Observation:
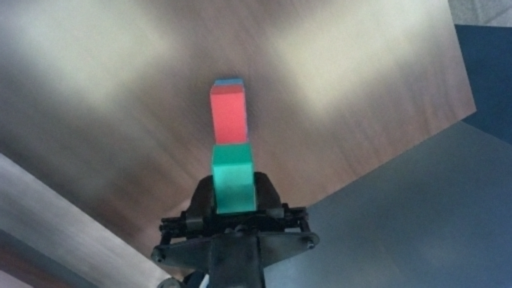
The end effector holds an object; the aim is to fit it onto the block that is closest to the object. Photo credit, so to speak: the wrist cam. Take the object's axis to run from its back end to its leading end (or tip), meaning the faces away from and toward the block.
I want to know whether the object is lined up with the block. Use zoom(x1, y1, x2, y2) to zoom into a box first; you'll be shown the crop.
zoom(90, 50, 310, 270)
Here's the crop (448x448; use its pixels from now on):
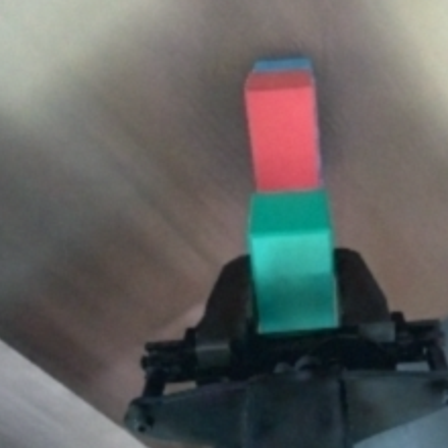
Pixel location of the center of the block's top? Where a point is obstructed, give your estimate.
(285, 155)
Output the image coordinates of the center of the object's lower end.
(294, 249)
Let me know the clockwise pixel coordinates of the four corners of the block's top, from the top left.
(243, 90), (314, 86), (321, 212), (258, 217)
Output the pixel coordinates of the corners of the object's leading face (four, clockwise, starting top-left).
(251, 192), (326, 187), (330, 299), (265, 303)
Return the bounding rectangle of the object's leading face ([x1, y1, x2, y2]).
[251, 187, 330, 303]
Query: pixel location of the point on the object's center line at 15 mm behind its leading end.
(294, 273)
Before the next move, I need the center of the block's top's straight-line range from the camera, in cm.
23.0 cm
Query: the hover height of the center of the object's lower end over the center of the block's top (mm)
25.4
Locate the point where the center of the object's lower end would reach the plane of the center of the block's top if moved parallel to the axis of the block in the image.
(293, 219)
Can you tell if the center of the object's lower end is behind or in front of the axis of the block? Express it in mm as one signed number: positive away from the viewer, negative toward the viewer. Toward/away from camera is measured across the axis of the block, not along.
32.5
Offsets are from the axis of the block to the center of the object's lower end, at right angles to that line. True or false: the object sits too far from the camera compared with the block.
True
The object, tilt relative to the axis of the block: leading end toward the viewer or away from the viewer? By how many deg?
5° toward
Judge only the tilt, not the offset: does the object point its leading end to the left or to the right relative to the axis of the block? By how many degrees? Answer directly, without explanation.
0°
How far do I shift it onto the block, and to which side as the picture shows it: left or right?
3.4 mm to the left
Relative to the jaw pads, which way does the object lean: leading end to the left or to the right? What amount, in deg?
0°
